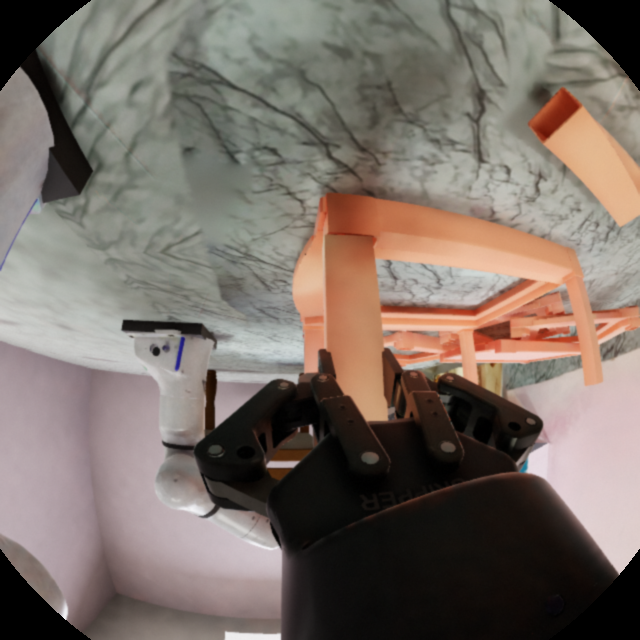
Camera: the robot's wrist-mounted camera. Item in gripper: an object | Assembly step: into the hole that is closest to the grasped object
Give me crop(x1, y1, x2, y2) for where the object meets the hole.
crop(210, 210, 460, 460)
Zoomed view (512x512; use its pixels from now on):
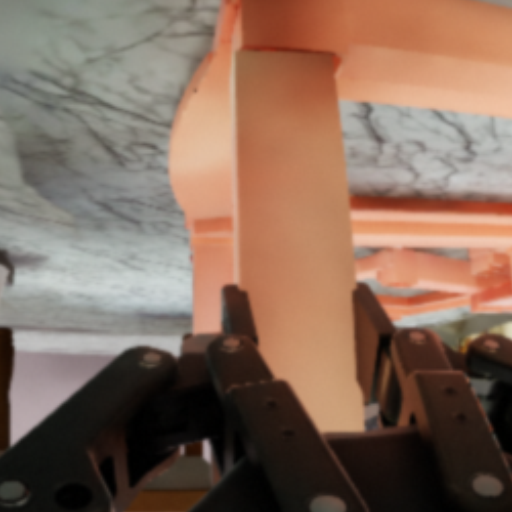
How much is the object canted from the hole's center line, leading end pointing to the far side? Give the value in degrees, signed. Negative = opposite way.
2
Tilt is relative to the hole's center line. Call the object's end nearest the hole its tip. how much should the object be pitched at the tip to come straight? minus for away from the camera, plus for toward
+2°
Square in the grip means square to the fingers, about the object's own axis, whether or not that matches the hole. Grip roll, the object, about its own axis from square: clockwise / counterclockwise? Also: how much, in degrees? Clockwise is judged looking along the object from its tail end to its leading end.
0°
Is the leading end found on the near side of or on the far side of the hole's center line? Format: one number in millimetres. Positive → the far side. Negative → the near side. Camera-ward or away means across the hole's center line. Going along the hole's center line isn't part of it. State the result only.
-1.7
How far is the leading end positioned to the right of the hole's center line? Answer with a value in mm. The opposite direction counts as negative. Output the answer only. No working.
-3.6
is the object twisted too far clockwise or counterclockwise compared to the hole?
counterclockwise
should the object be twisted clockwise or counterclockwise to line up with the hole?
clockwise
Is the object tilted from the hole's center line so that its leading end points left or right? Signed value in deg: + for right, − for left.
0
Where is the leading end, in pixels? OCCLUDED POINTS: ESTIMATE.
(280, 67)
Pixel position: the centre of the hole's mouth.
(289, 66)
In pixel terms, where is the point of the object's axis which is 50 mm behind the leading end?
(288, 192)
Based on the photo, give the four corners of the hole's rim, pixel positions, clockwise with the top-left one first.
(244, 47), (345, 56), (329, 84), (236, 78)
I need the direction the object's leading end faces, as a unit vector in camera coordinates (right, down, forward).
[-0.01, -0.95, 0.32]
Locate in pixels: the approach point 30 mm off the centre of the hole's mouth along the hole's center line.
(295, 139)
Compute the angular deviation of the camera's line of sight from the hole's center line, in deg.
57°
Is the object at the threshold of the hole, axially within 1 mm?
yes
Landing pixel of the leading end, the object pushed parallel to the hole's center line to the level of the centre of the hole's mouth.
(280, 65)
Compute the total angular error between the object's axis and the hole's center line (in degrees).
2°
